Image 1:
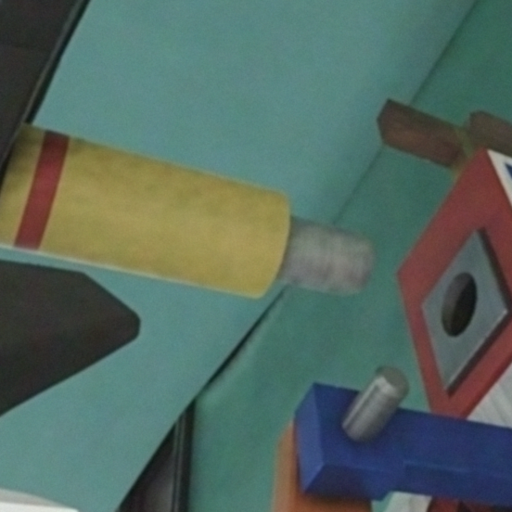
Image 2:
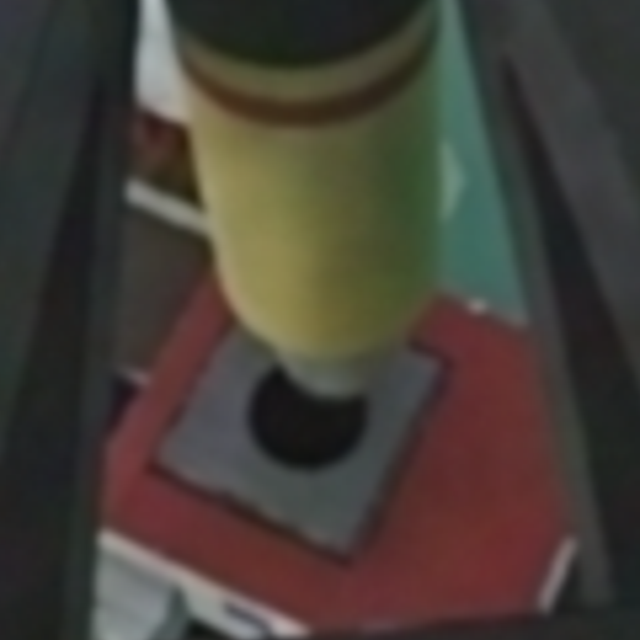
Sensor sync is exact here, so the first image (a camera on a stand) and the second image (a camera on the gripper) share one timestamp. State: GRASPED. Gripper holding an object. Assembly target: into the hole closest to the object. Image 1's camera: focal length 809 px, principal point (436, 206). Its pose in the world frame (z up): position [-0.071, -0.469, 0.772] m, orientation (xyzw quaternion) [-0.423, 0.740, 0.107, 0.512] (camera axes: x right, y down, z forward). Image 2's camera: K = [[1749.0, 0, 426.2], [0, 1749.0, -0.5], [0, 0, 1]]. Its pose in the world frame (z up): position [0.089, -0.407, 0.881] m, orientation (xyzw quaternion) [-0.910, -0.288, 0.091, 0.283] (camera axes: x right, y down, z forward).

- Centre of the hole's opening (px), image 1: (458, 304)
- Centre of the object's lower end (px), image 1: (362, 266)
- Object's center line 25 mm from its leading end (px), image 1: (250, 240)
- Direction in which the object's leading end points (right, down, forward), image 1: [0.85, 0.24, 0.46]
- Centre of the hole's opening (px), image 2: (308, 412)
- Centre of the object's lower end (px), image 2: (343, 347)
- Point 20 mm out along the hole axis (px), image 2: (298, 344)
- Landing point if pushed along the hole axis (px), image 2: (351, 424)
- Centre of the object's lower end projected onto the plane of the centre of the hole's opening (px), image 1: (451, 290)
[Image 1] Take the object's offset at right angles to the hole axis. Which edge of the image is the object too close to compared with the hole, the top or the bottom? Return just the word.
top
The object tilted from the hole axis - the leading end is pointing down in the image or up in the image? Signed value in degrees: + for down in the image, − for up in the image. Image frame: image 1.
-1.8
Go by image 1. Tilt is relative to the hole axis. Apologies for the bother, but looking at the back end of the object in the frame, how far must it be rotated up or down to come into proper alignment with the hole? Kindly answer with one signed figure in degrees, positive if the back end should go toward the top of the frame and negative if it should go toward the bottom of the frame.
+1.8°
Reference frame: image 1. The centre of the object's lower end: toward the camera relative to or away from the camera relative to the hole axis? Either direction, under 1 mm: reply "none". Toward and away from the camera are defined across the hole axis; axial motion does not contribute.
Away
